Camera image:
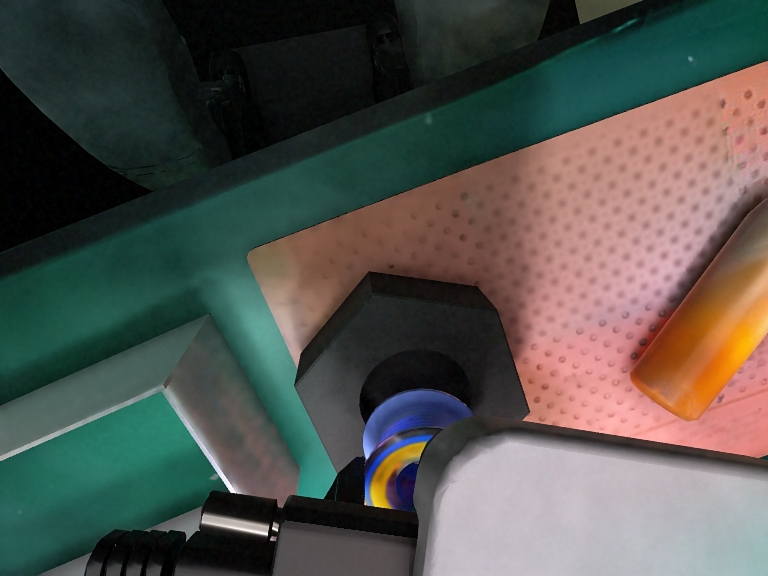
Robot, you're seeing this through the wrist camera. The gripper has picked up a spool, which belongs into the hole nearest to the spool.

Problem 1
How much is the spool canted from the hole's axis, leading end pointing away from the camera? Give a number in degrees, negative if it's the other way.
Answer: 2
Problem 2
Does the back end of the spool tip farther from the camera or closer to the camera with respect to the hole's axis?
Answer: Closer
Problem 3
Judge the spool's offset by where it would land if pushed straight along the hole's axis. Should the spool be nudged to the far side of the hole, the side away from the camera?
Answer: No
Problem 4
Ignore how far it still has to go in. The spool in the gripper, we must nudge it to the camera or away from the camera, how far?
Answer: To the camera, 8.9 mm.
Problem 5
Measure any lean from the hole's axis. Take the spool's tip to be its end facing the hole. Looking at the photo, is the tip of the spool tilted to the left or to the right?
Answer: To the right.
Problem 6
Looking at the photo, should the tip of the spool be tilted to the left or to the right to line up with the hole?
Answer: To the left.
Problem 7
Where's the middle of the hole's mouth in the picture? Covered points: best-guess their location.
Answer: [415, 400]
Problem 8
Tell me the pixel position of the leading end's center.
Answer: [421, 440]
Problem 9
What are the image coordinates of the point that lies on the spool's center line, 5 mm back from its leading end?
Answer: [422, 448]
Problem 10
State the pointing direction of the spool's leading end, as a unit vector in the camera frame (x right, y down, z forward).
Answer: [0.04, -0.29, 0.96]
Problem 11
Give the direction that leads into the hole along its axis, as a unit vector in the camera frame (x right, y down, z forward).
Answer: [-0.08, -0.30, 0.95]
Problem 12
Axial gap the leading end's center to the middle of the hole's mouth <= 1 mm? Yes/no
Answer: No
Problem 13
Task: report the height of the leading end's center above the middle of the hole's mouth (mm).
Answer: 13.3
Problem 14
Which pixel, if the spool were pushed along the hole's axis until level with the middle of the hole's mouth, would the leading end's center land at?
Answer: [416, 420]
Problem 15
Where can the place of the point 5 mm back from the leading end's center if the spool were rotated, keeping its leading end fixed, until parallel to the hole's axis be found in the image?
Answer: [423, 448]
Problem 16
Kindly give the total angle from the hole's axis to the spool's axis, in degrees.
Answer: 7
